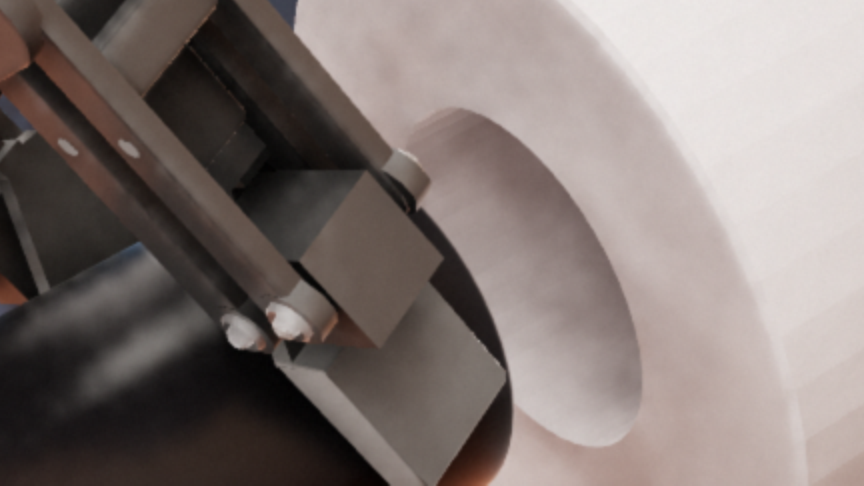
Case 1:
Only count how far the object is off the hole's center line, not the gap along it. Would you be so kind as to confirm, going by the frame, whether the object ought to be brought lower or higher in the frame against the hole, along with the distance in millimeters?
Lower, 2.9 mm
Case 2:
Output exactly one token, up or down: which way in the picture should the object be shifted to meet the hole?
down
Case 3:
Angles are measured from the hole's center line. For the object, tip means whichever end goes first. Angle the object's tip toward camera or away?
toward
